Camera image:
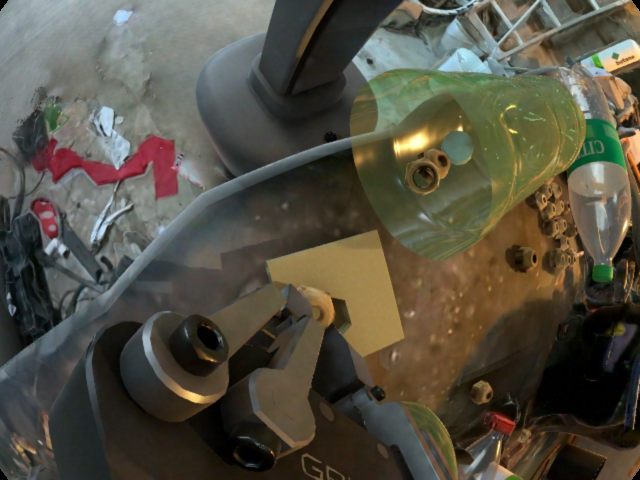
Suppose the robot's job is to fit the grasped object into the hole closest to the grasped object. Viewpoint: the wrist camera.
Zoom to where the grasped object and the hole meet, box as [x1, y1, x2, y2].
[220, 240, 370, 390]
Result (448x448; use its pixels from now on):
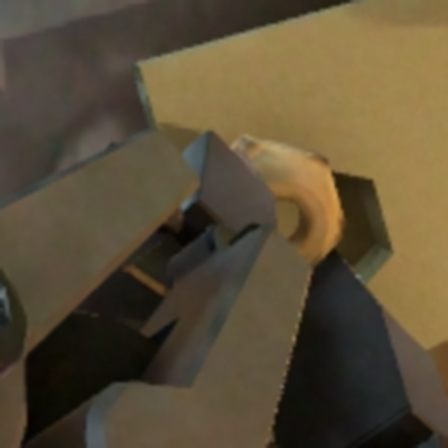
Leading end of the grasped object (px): (261,205)
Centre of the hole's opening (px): (317,241)
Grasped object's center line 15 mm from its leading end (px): (277,223)
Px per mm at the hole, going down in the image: 4.8
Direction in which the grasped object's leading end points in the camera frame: [-0.22, 0.04, 0.97]
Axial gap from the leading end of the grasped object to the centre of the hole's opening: 9 mm
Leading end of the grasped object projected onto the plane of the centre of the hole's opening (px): (252,198)
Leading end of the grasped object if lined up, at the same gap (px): (329,249)

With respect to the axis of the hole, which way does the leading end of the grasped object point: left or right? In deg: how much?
Right, 2.1°

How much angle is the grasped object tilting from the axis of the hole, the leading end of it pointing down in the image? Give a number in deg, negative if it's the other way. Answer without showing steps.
-2.7

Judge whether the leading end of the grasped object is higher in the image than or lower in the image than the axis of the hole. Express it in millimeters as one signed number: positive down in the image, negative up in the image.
-9

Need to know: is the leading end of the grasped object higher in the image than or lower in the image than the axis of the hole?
Higher
